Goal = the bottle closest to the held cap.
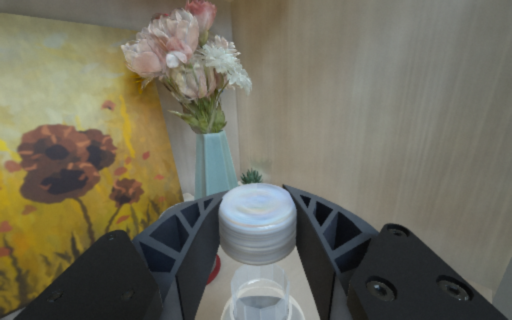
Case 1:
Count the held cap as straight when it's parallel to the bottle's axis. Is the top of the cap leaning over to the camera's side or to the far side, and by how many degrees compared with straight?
To the camera's side, 4 degrees.
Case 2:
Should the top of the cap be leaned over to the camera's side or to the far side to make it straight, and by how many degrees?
To the far side, 4 degrees.
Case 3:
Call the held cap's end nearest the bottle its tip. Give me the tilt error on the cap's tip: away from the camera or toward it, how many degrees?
Away from the camera, 4°
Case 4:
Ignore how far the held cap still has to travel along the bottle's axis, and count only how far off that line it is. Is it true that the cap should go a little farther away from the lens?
Yes
